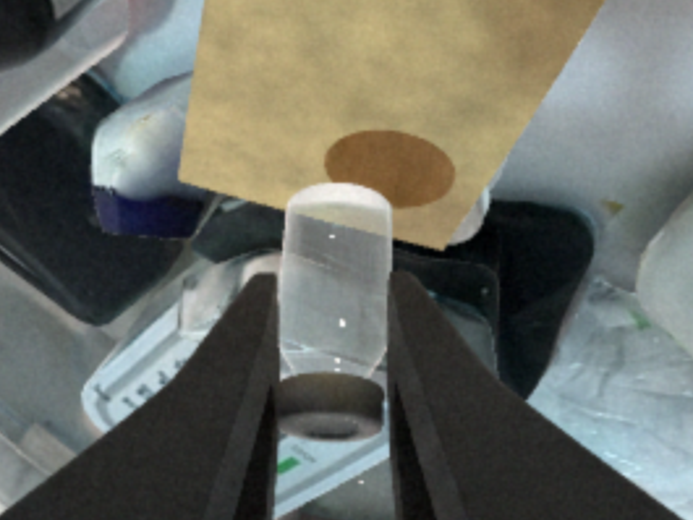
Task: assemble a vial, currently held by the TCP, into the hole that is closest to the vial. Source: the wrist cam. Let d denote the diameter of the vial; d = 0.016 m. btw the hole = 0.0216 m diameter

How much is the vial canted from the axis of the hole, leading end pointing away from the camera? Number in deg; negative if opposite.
0
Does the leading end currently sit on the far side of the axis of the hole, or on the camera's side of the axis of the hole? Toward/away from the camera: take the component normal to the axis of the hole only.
camera's side
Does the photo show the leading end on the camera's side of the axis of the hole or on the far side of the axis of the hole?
camera's side
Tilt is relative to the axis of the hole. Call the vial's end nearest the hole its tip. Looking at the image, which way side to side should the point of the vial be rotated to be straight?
Right
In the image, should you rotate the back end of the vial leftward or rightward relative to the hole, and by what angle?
Leftward, 7°
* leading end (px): (339, 212)
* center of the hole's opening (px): (389, 171)
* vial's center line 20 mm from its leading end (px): (333, 332)
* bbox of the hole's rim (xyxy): [324, 129, 455, 208]
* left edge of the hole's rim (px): (324, 160)
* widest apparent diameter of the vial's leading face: 106 px
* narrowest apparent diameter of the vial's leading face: 57 px
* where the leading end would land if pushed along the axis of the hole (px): (351, 150)
